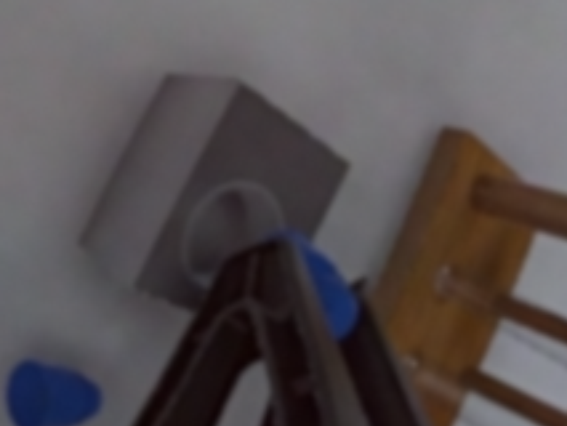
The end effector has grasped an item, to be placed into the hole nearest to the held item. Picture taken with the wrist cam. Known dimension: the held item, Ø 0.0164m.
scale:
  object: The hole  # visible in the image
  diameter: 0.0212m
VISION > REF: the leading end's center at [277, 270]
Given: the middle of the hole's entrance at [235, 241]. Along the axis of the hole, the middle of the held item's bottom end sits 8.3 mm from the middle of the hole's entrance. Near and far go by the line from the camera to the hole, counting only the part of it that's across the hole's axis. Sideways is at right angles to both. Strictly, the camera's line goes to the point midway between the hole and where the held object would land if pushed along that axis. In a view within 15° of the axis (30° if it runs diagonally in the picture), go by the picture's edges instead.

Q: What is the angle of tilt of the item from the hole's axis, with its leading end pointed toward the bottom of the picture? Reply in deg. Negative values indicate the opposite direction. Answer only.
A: -8
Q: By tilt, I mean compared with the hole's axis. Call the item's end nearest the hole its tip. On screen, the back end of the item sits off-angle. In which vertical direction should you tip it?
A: Up
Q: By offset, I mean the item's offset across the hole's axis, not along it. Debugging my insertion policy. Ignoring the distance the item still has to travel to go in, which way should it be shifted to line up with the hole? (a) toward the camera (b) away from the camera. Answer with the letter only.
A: a
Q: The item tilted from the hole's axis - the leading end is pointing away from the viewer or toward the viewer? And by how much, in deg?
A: 1° away
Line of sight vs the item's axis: 41°
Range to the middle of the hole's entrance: 11.6 cm
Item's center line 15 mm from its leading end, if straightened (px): [329, 297]
